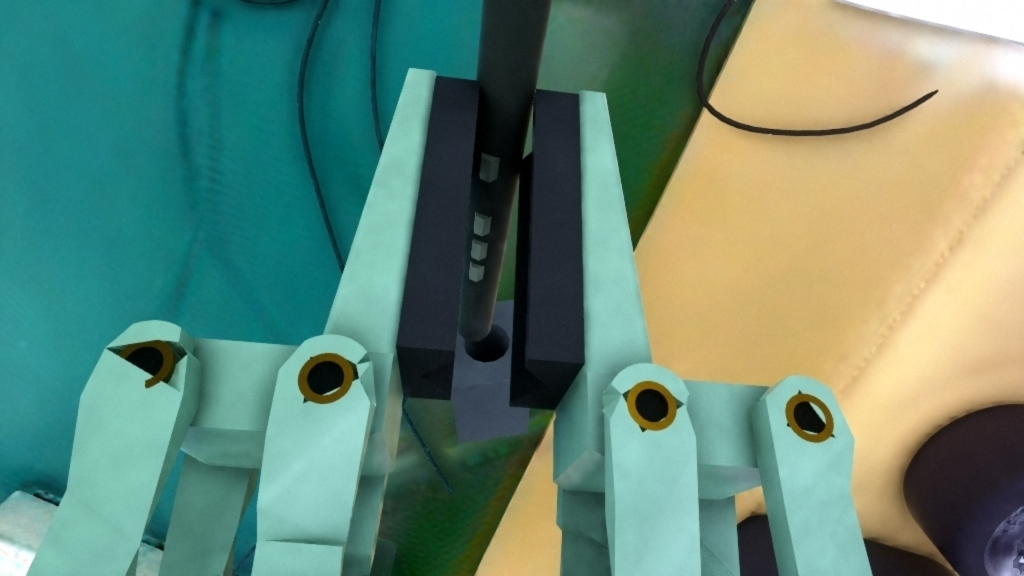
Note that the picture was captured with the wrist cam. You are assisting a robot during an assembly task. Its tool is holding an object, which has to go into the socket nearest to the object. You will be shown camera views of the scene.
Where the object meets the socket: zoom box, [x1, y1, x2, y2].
[390, 220, 580, 410]
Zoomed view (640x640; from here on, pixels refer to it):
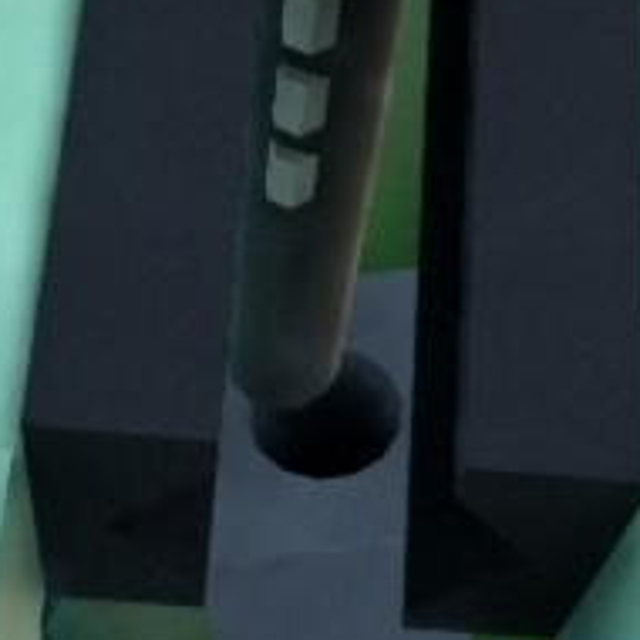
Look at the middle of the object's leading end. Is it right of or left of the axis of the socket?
left
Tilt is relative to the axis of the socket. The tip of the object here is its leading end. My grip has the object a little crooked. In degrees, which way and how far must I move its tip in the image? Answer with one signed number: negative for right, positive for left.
-5°
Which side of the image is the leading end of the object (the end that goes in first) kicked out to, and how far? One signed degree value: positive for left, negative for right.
5°
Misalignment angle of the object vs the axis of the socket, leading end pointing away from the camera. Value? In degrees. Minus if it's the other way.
6
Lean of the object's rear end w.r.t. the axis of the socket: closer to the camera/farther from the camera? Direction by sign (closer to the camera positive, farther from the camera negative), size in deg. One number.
6
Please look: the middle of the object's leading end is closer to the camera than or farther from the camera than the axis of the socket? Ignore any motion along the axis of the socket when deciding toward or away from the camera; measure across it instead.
closer
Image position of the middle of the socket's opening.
[324, 411]
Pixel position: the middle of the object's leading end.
[280, 364]
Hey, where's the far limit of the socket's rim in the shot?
[321, 346]
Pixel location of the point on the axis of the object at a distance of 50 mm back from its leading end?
[325, 32]
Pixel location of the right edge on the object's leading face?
[338, 364]
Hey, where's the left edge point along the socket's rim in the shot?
[246, 415]
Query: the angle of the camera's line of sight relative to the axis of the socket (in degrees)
32°
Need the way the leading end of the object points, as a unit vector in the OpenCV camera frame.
[-0.12, 0.52, 0.84]
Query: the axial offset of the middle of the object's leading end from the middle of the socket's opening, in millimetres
14.2 mm
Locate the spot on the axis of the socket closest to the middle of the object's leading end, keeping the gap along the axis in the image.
[322, 329]
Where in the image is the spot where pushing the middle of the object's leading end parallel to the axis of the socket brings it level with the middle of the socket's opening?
[285, 446]
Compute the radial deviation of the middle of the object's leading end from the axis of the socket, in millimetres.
5.5 mm
